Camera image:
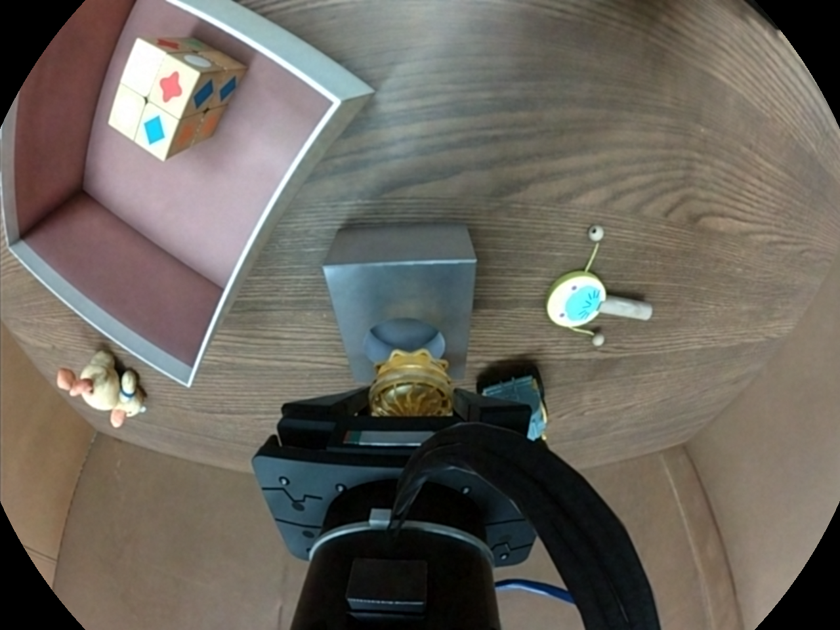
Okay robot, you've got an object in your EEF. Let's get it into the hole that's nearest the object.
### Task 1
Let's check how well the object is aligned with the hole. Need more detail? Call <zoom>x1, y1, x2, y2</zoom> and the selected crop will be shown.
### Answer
<zoom>310, 290, 490, 470</zoom>
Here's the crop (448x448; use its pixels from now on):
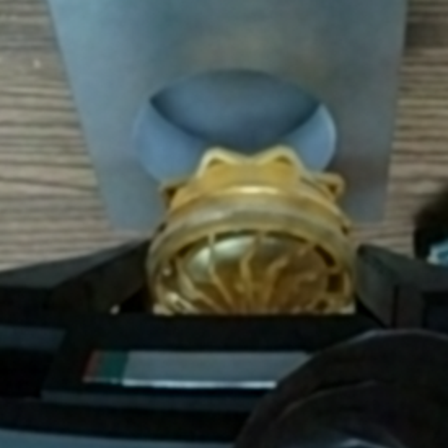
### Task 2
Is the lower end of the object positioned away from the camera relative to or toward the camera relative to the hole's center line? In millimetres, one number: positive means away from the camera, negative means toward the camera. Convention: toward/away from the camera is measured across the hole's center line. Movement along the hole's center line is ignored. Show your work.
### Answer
Leading end at (253, 215), hole at (234, 143)
Gap along the axis ≈ 16.0 mm
Pushed straight in, it lands at (254, 167)
Its miss has a component of 24.1 px away from the camera
Scale that way ≈ 2.48 px/mm
Offset = 24.1 / 2.48 = 9.7 mm
=> +9.7
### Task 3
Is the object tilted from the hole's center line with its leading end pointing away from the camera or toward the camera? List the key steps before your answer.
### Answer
If it were straight, the object would be seen about 53° from end-on
It's seen about 48° from end-on
Its rear end leans 53 - 48 = 5° toward the camera, so its leading end points away from the camera
=> away
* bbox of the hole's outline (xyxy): [133, 68, 334, 205]
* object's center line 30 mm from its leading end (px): (253, 310)
